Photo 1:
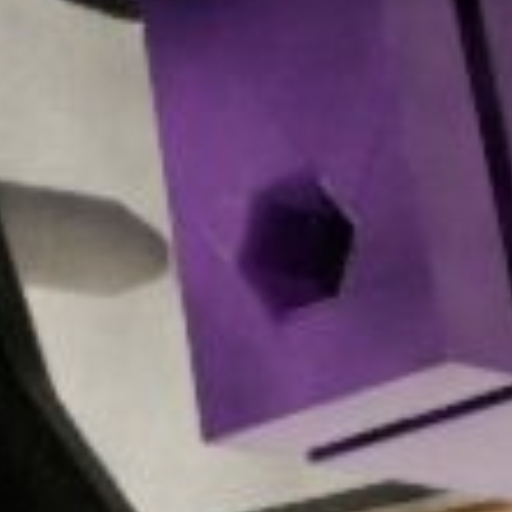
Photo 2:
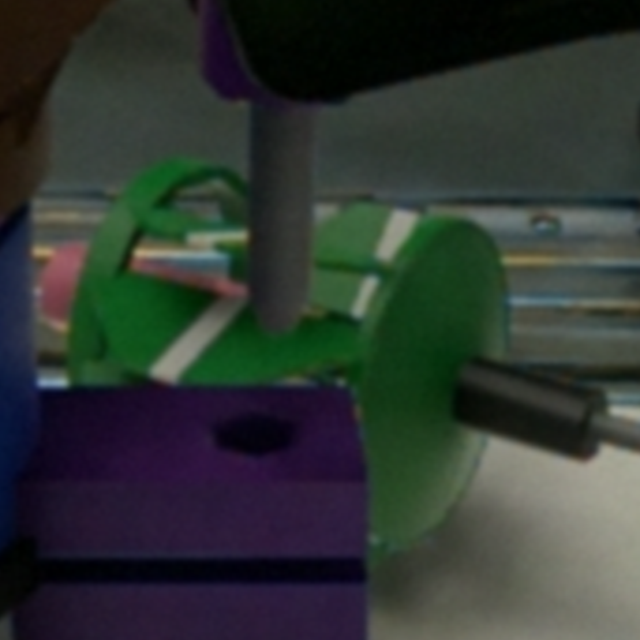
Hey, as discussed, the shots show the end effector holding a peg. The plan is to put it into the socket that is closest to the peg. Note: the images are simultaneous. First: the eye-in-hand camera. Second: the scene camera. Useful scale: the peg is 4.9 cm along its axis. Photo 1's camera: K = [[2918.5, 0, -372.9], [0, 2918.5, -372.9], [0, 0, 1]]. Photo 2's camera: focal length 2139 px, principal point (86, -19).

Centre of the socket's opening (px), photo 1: (293, 244)
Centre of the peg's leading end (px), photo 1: (154, 257)
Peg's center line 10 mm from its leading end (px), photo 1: (27, 236)
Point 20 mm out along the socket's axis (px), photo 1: (61, 187)
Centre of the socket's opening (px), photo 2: (253, 430)
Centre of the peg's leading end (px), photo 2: (277, 327)
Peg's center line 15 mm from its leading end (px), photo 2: (282, 175)
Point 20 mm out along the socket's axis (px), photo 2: (252, 229)
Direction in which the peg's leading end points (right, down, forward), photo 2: [0.00, 0.95, 0.31]
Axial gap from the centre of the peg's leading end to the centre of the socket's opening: 11.1 mm
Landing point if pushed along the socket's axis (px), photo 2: (277, 438)
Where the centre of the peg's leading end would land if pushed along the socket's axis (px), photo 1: (279, 286)

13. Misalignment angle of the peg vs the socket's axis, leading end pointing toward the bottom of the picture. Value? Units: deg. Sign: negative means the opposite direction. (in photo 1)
-3

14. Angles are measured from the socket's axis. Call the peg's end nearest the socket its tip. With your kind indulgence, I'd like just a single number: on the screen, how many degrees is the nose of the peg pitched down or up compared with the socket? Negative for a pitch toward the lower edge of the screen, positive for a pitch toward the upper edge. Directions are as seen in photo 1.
+3°
